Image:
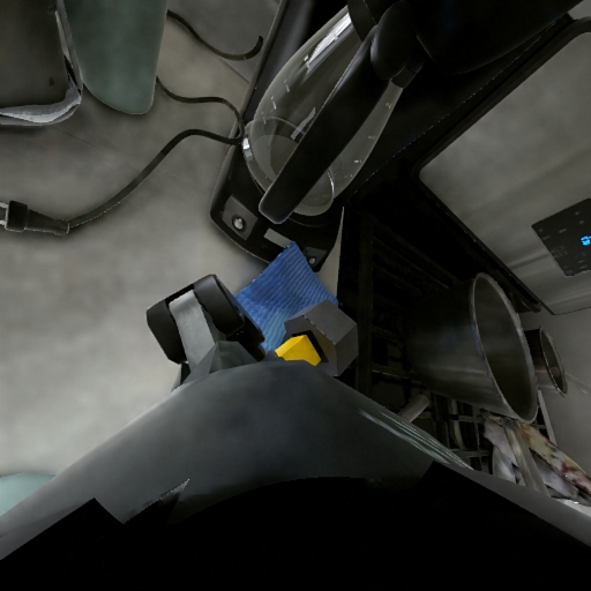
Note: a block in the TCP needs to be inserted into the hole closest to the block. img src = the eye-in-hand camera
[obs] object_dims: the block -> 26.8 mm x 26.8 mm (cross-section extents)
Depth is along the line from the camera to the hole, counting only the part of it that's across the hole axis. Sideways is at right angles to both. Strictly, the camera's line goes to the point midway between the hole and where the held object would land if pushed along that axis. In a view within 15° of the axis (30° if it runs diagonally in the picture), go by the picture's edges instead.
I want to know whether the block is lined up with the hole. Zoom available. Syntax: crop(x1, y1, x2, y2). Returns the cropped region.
crop(250, 290, 370, 410)
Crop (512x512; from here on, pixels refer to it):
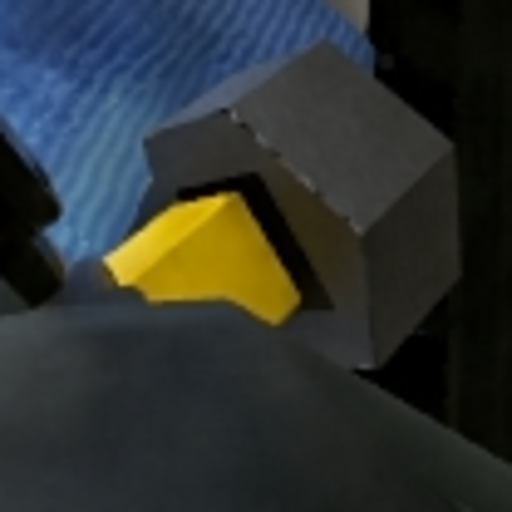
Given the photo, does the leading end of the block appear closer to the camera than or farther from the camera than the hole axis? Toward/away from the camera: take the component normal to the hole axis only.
farther
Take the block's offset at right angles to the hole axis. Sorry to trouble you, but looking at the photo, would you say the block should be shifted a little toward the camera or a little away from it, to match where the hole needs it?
toward
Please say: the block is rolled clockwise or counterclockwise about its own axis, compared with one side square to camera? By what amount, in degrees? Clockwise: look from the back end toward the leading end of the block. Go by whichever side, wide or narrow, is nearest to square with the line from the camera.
clockwise, 17°
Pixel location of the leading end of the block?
(235, 250)
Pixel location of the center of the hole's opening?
(250, 247)
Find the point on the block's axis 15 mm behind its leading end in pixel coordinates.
(188, 291)
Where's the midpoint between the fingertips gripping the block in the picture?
(105, 379)
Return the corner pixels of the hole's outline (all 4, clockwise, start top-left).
(173, 190), (257, 171), (338, 311), (244, 312)
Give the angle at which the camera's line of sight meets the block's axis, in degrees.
60°
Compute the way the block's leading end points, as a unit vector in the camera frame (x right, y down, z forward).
[0.69, -0.43, 0.59]
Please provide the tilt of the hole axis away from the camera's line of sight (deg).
59°
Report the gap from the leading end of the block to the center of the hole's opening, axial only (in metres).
0.0001 m
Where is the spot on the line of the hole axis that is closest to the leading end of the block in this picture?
(250, 247)
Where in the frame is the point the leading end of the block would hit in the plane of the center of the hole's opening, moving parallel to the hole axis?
(236, 249)
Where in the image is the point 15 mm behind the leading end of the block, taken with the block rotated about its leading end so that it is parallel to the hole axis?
(187, 291)
